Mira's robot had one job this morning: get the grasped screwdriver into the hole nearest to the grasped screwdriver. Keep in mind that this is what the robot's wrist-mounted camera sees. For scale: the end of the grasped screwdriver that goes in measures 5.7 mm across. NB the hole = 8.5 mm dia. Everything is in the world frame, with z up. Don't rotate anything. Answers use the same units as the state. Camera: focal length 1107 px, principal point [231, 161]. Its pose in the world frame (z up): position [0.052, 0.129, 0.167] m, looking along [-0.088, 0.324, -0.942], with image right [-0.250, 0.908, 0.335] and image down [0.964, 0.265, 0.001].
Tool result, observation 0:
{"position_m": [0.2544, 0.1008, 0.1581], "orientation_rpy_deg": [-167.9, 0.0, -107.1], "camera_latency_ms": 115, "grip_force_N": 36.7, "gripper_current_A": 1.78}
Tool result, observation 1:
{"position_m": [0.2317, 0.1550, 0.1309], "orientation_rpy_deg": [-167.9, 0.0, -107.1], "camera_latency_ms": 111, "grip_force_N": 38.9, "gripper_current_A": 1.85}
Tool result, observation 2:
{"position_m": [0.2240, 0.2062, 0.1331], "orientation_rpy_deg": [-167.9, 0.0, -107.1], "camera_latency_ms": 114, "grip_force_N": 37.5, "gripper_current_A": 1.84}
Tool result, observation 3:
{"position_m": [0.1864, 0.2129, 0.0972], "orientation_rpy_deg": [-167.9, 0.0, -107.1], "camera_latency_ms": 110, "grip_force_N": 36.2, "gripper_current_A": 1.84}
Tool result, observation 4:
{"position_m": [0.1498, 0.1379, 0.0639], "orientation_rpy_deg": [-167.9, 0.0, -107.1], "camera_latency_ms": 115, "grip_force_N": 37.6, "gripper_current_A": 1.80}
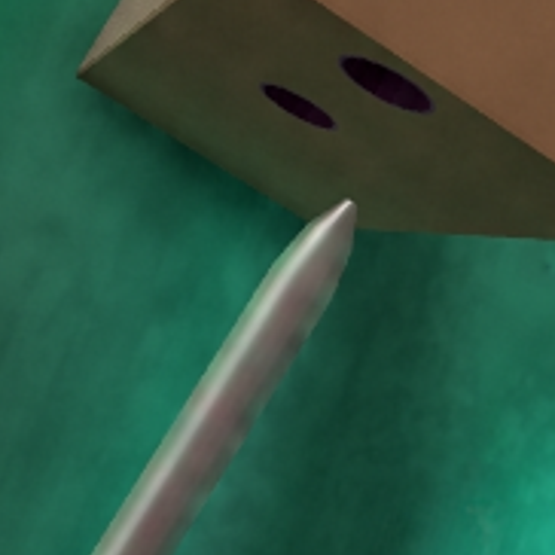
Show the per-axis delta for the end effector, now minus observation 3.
[-0.0366, -0.0750, -0.0333]
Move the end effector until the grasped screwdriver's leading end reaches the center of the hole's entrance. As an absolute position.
[0.1391, 0.1385, 0.0636]
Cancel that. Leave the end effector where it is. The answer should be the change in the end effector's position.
[0.0000, 0.0000, 0.0000]
